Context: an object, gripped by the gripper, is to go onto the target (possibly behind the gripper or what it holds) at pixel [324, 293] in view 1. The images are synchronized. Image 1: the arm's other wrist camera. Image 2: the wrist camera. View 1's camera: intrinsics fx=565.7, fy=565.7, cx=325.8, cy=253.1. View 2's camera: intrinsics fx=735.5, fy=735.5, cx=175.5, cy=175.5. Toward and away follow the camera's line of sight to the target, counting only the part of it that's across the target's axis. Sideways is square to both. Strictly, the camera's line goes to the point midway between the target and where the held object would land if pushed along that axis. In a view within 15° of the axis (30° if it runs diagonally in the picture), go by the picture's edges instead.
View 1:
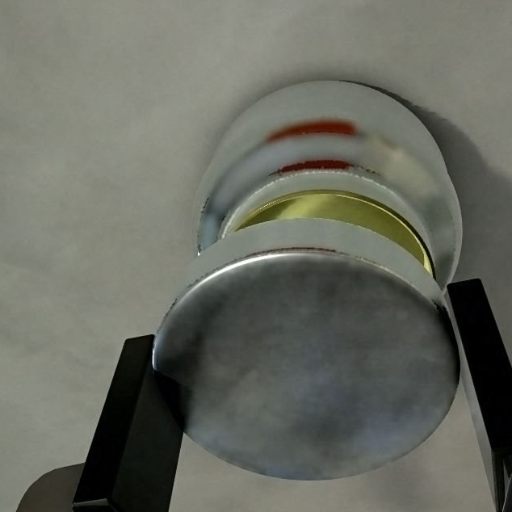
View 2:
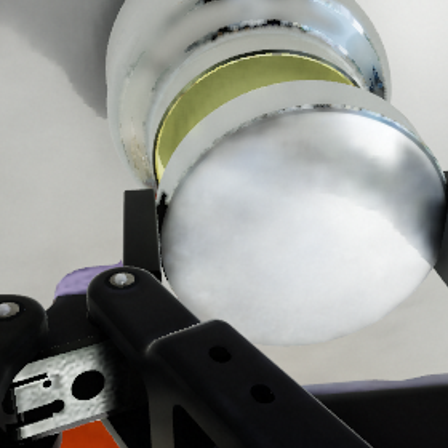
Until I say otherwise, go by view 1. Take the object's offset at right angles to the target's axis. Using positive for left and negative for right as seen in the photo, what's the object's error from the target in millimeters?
+3.2 mm
